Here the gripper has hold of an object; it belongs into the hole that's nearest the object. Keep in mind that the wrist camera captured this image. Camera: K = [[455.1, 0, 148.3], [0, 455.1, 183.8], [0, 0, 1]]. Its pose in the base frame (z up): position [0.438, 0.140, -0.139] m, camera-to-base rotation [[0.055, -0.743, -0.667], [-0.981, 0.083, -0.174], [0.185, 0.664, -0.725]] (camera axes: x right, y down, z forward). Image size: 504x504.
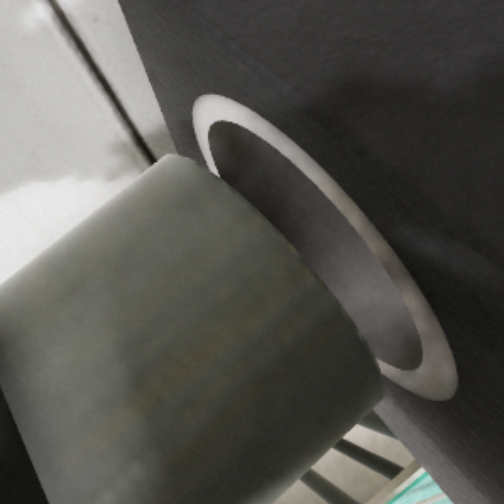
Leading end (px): (259, 269)
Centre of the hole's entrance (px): (295, 241)
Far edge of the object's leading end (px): (241, 282)
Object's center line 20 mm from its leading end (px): (122, 385)
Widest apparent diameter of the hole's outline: 319 px
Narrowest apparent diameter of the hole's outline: 82 px
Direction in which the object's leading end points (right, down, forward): [0.78, -0.61, 0.13]

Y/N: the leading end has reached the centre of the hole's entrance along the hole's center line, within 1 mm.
No
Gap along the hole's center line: 5.9 mm
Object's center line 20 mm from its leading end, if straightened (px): (116, 374)
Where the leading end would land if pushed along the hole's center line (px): (299, 239)
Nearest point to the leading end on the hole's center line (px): (256, 270)

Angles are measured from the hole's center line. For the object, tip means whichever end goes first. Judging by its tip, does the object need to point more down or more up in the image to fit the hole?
down

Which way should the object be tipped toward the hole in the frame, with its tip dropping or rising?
dropping

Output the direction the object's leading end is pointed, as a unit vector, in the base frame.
[0.41, -0.84, -0.36]

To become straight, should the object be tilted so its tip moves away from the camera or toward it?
It should be tilted so its tip moves toward the camera.

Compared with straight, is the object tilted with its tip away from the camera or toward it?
It's tilted with its tip away from the camera.

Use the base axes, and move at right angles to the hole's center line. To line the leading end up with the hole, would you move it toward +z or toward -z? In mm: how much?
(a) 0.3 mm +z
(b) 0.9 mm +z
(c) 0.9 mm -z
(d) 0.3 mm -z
c

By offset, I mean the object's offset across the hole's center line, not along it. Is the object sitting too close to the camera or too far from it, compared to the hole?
Too close

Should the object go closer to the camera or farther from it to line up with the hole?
Farther
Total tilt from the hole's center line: 4°
